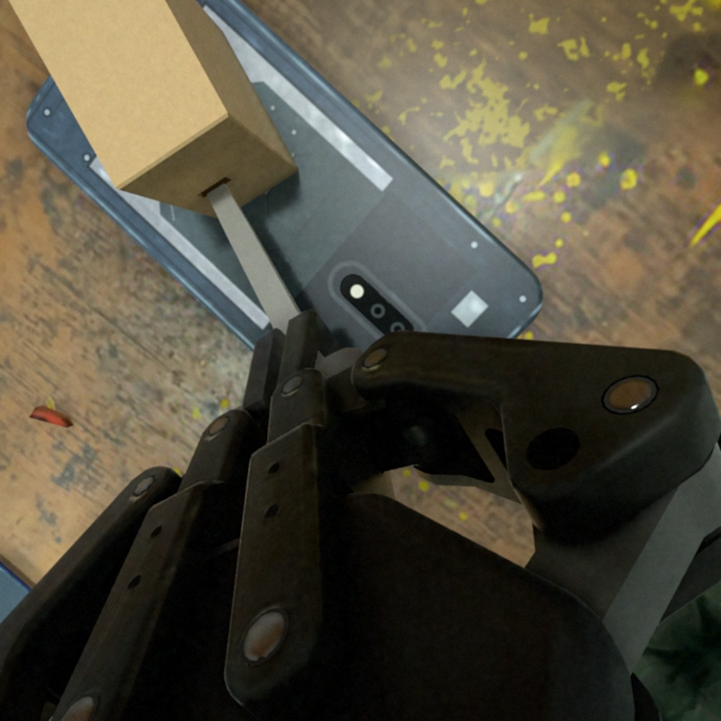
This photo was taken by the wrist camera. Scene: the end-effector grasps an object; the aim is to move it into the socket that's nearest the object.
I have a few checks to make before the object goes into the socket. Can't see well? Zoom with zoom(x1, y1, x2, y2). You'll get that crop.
zoom(140, 130, 300, 290)
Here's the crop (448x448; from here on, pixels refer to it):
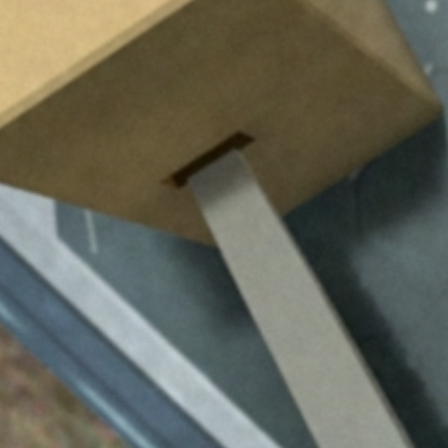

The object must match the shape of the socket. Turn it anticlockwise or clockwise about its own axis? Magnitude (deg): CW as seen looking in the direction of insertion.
1° anticlockwise

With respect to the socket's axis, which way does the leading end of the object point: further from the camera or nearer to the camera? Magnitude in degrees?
5° further

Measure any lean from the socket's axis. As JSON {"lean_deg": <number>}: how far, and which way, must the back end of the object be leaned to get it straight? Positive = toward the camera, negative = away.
{"lean_deg": -5}

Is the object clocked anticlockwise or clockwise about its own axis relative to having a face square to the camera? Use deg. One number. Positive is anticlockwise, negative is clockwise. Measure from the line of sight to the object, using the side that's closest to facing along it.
14

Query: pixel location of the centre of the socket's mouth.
(208, 160)

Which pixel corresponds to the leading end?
(214, 166)

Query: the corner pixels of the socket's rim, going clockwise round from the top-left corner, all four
(158, 182), (238, 130), (257, 139), (178, 189)

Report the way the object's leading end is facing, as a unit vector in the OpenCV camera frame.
[-0.48, -0.88, 0.05]

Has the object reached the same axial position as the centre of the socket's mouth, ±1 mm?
yes

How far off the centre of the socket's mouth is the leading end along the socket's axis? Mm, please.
1 mm

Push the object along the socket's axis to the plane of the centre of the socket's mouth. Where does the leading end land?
(211, 160)

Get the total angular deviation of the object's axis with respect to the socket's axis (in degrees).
5
